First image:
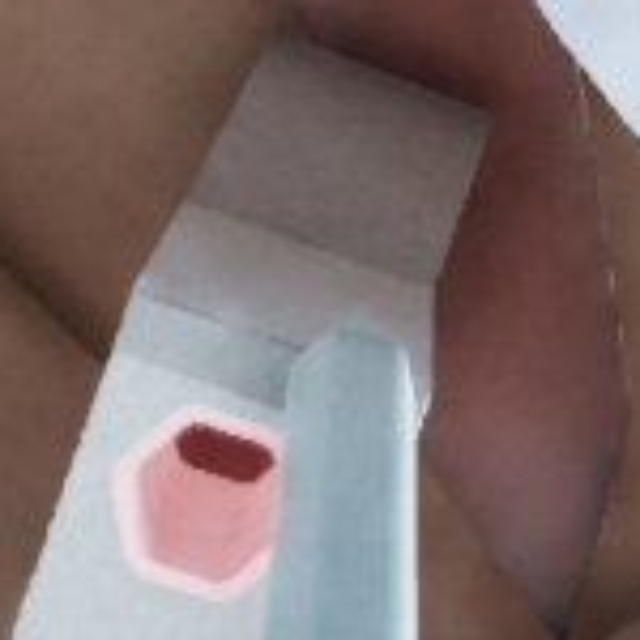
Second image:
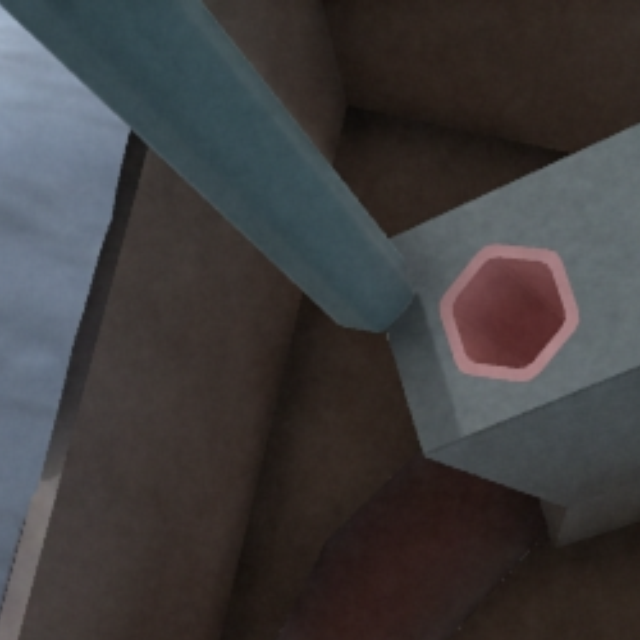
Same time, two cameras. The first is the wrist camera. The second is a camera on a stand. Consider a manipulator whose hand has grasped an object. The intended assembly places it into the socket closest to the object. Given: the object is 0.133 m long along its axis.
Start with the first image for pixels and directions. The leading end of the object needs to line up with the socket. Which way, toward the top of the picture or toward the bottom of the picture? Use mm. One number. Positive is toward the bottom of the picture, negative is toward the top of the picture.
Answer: +9

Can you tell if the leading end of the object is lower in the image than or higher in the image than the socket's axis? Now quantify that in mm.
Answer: 9 mm higher

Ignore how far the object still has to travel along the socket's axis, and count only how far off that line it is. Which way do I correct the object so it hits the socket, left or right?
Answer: left

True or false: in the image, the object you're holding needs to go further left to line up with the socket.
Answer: True

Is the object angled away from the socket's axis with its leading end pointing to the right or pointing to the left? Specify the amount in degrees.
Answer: 0°

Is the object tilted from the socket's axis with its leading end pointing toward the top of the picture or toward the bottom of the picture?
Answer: Up

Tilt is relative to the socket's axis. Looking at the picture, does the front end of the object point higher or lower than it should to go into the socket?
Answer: higher
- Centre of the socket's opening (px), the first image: (207, 503)
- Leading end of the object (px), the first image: (352, 384)
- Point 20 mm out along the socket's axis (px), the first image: (186, 571)
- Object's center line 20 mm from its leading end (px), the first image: (347, 487)
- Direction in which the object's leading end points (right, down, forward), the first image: [-0.03, -0.31, 0.95]
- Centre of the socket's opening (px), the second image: (508, 312)
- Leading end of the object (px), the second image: (371, 291)
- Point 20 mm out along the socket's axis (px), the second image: (419, 244)
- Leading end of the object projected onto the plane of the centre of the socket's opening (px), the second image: (381, 297)
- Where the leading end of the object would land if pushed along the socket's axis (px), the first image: (353, 379)
